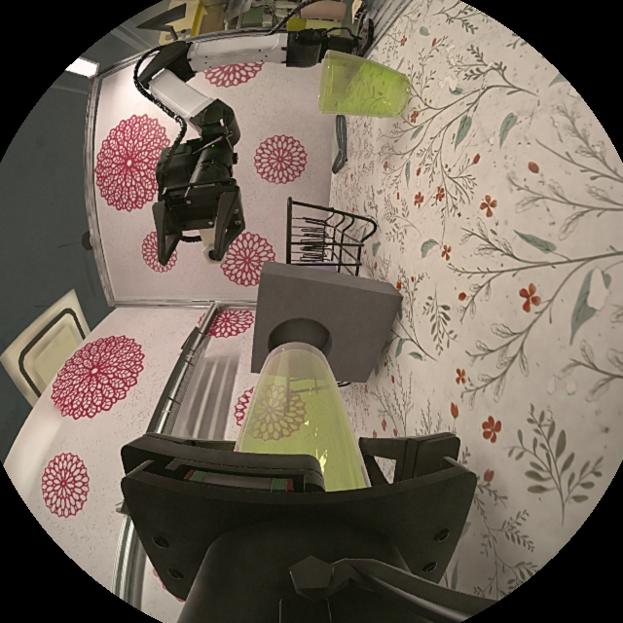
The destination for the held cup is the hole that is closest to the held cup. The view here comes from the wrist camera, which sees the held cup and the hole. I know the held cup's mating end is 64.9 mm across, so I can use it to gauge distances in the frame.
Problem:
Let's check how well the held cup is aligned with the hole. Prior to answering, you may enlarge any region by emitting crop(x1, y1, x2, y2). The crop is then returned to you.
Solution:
crop(150, 270, 400, 520)
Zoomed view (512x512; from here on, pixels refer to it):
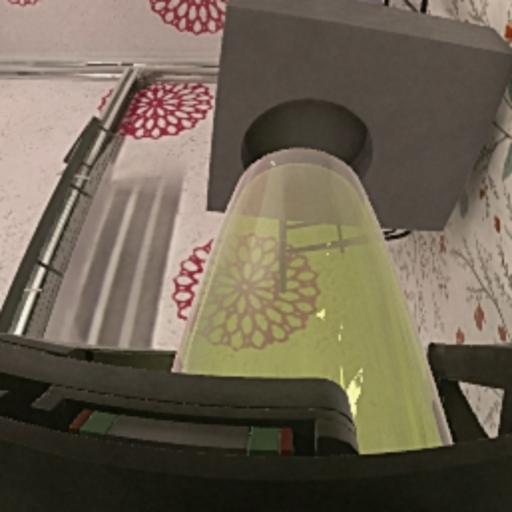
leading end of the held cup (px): (299, 201)
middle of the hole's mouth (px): (307, 155)
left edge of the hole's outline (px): (241, 158)
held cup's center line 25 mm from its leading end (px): (299, 236)
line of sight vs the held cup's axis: 37°
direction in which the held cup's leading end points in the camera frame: [-0.06, -0.40, 0.91]
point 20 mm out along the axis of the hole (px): (309, 180)
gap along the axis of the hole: 34.5 mm
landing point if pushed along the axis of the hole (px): (297, 156)
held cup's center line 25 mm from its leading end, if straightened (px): (301, 240)
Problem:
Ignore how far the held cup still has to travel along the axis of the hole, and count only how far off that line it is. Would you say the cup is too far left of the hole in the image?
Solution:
Yes
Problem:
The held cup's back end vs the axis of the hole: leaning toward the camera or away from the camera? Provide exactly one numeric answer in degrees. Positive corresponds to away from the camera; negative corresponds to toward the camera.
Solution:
-5
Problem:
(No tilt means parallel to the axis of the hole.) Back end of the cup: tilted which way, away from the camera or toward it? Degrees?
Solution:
Toward the camera, 5°
